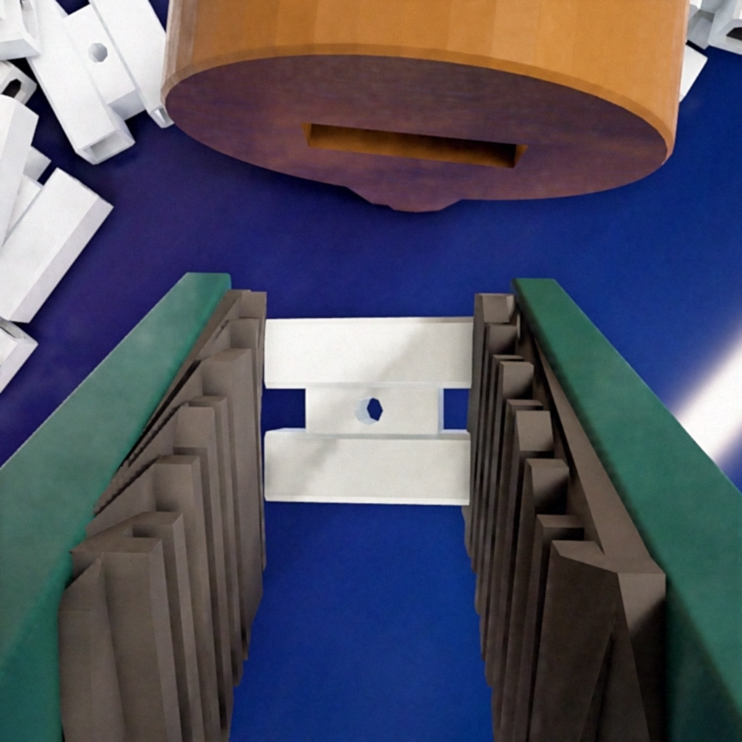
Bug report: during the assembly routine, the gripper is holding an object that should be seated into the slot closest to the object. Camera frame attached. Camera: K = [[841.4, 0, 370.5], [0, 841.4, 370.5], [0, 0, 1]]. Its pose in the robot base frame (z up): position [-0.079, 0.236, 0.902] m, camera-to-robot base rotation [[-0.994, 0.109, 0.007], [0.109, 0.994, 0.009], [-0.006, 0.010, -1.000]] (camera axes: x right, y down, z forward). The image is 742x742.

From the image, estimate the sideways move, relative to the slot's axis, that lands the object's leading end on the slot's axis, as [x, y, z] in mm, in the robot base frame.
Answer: [-1.8, 0.4, -0.1]
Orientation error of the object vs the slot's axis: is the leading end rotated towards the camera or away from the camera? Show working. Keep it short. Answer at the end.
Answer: If it were straight, the object would be seen about 87° from end-on
It's seen about 86° from end-on
Its back end leans 87 - 86 = 1° towards the camera, so its leading end points away from the camera
Answer: Away
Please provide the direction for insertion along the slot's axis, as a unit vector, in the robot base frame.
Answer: [-0.21, -0.98, 0.00]
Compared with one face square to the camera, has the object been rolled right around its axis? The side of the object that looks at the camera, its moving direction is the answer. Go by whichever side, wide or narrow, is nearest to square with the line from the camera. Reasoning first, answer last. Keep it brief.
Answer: Across its leading end, its midline runs from [275, 322] to [476, 319]
Square to the camera, that would run from [272, 321] to [476, 320]
So it's rolled about 9° left
Answer: No
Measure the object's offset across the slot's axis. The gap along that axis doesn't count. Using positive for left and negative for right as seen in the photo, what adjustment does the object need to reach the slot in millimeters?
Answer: -1.9 mm
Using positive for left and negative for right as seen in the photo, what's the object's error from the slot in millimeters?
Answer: +1.9 mm
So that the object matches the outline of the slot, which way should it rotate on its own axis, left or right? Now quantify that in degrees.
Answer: 8 degrees right
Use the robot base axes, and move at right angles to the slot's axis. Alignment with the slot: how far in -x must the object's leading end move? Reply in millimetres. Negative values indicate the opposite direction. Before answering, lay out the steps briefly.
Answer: Move right ≈ 1.9 mm, along [-0.98, 0.21, 0.00]
Move away from the camera ≈ 0.1 mm, along [0.00, 0.00, -1.00]
x: 1.9 × -0.98 + 0.1 × 0.0 = -1.9 mm
Answer: 1.9
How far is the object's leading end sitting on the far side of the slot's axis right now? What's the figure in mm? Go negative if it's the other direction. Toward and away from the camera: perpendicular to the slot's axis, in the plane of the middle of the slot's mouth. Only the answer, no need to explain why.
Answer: -0.1
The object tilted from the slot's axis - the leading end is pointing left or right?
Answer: Left
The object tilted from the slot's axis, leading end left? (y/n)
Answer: Yes
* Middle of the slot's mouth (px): [412, 146]
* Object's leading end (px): [374, 320]
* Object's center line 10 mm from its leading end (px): [374, 422]
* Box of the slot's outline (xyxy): [299, 122, 528, 168]
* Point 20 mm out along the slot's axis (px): [390, 348]
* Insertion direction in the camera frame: [0.11, -0.99, -0.01]
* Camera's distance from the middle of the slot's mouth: 8.6 cm
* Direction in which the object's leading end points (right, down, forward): [0.00, -1.00, 0.02]
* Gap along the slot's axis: 17.4 mm
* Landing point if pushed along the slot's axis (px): [393, 144]
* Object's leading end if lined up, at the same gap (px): [393, 323]
